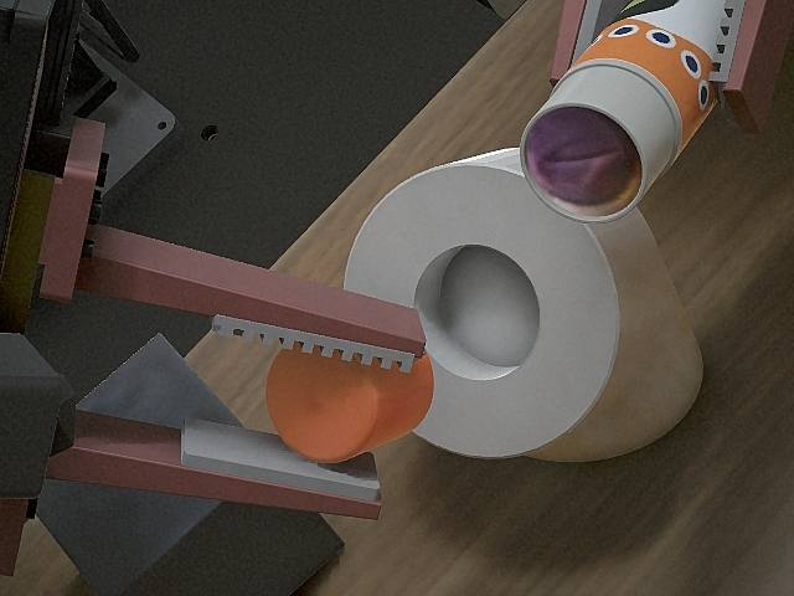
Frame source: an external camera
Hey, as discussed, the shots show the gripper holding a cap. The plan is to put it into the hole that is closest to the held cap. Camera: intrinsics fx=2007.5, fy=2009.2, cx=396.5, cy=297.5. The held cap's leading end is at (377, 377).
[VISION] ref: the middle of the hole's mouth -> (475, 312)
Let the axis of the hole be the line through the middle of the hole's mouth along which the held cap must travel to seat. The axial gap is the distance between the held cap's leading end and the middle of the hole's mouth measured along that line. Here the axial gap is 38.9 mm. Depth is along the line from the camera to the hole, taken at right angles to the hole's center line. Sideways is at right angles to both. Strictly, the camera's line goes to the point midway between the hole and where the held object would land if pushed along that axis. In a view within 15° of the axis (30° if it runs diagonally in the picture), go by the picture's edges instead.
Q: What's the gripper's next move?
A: Tilt the cap's tail end 3° toward the camera, pivoting on its leading end. Move the cap 4.1 mm up in the image and 8.6 mm toward the camera. Then push it straight in.
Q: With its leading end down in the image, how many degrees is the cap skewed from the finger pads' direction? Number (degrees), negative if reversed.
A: 0
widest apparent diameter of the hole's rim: 138 px
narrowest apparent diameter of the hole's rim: 124 px
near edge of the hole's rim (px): (533, 286)
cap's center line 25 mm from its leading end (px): (317, 400)
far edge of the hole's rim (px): (420, 337)
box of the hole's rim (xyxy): [413, 244, 539, 380]
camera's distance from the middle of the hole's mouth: 46.0 cm
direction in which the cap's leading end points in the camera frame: [0.48, -0.16, 0.86]
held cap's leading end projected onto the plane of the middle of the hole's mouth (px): (452, 342)
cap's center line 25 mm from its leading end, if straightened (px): (323, 402)
